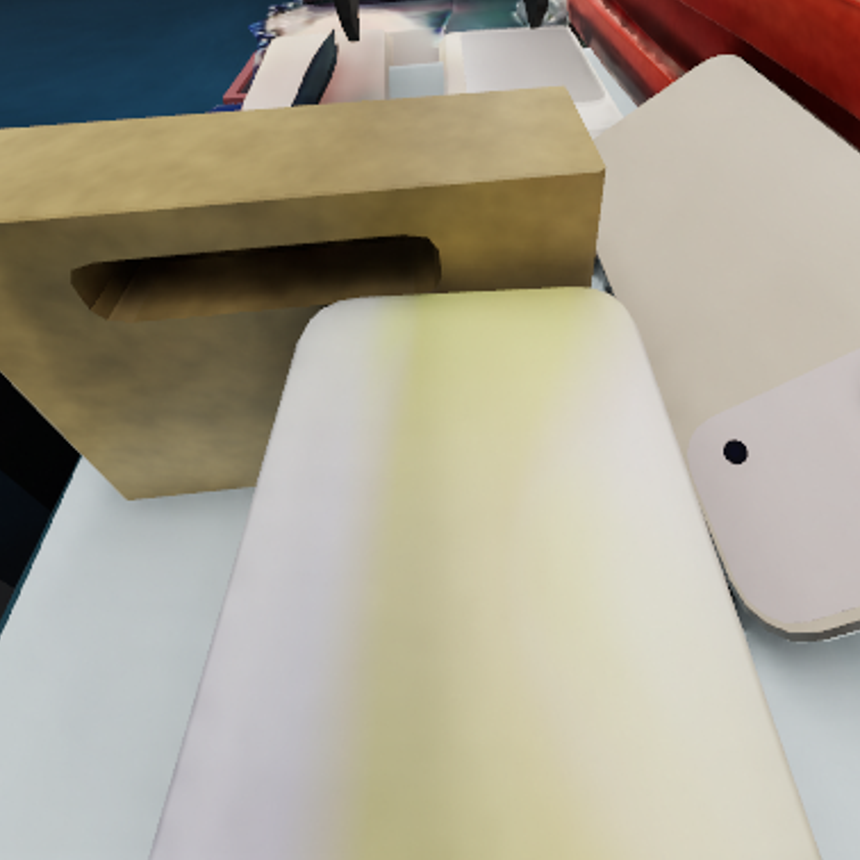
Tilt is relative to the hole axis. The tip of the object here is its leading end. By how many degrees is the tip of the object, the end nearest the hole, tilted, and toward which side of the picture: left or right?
3° to the right

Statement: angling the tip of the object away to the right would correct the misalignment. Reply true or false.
false

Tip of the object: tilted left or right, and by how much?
Right by 3°

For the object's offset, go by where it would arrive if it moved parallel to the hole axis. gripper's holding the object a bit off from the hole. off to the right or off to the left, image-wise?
to the right

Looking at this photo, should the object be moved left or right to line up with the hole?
It should be moved left.

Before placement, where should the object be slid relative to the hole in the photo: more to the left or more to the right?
It should be slid more to the left.
